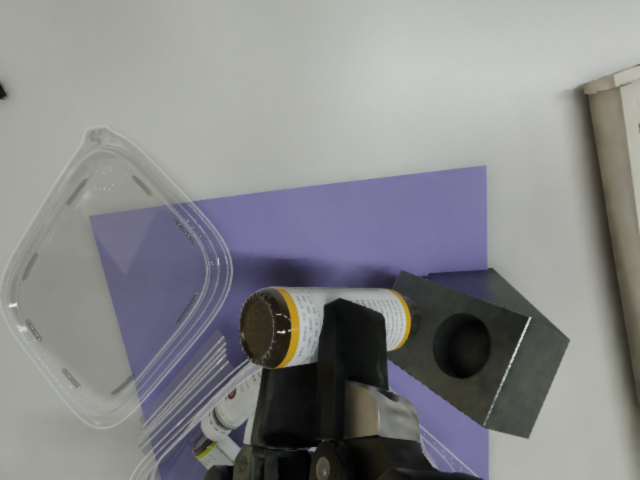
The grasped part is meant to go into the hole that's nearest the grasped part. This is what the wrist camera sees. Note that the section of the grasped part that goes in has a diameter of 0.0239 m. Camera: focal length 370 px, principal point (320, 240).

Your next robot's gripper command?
Tilt the grasped part's rear end 16° toward the top of the picture and 10° to the far side, pivoting on its leading end. Move the grasped part 14.3 mm to the near side. Then slide it straight in.
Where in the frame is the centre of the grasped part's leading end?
(402, 318)
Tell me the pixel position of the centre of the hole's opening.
(459, 344)
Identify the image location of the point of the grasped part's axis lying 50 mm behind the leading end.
(309, 324)
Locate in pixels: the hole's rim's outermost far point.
(434, 334)
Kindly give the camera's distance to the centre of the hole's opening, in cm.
16.8 cm
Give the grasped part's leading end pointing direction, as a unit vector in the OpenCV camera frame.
[0.76, 0.10, 0.65]
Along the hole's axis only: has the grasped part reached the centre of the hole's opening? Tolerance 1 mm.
no
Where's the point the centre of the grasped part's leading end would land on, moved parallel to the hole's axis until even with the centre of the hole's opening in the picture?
(433, 331)
